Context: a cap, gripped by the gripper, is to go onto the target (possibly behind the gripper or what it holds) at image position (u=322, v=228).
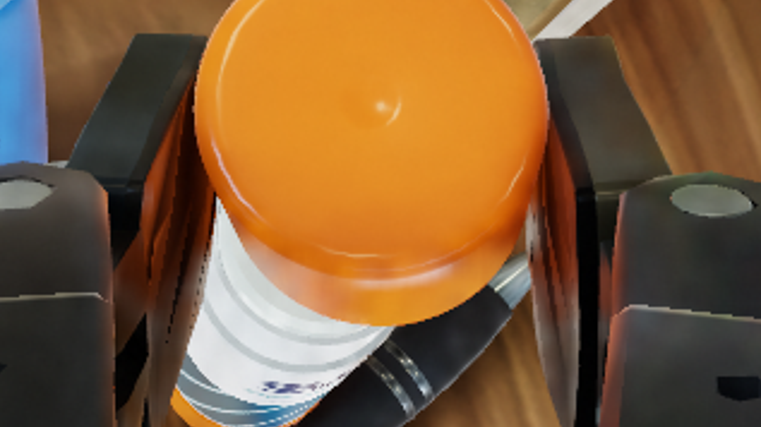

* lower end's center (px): [376, 173]
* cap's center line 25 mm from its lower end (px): [378, 101]
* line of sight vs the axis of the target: 15°
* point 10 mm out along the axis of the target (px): [336, 208]
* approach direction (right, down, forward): [-0.15, 0.39, 0.91]
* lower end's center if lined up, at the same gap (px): [377, 149]
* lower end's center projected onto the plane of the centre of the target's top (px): [320, 249]
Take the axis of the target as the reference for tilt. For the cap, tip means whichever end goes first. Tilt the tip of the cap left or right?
Left
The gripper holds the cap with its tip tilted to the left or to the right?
The tip is tilted to the right.
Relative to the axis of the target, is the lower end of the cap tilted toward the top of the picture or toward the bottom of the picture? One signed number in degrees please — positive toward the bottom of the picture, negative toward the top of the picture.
-1
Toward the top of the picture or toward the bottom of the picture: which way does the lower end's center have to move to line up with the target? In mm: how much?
up, 2.3 mm
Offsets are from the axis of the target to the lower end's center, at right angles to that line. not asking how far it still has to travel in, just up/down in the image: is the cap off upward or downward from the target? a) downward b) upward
a
